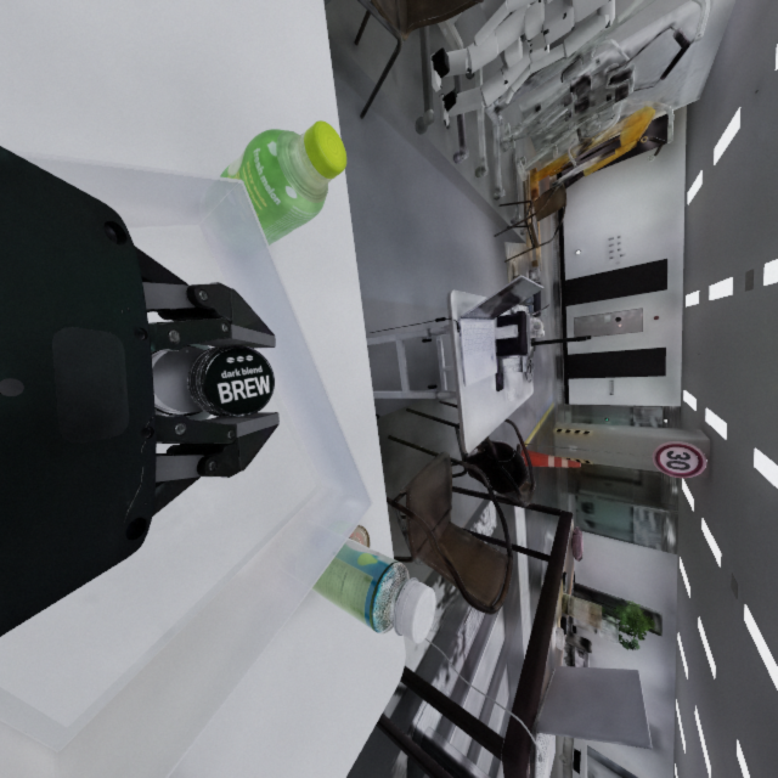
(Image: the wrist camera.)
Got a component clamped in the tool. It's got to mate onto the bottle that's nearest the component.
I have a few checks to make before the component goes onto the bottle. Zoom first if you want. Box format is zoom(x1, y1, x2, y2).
zoom(100, 260, 320, 480)
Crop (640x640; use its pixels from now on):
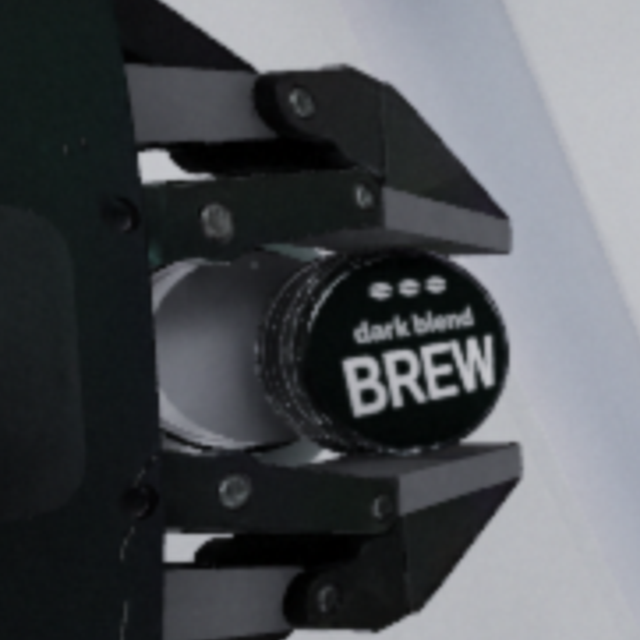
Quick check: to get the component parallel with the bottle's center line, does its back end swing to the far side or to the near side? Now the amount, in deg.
Near side, 1°
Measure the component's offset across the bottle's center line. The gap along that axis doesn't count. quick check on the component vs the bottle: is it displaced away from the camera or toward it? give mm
away from the camera, 14.9 mm
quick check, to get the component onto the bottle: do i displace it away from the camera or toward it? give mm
toward the camera, 14.9 mm
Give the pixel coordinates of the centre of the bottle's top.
(270, 347)
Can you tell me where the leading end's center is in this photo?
(369, 353)
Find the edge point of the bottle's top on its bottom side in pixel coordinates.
(283, 442)
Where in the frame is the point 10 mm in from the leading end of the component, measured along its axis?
(395, 352)
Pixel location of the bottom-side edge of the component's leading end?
(381, 453)
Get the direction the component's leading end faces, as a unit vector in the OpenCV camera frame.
[-0.81, 0.00, 0.59]
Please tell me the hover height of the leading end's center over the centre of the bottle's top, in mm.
3.0 mm
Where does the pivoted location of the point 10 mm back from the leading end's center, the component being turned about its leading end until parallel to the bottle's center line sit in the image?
(394, 352)
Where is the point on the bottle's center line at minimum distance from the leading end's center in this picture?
(277, 347)
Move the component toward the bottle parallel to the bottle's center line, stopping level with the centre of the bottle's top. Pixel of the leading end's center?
(362, 354)
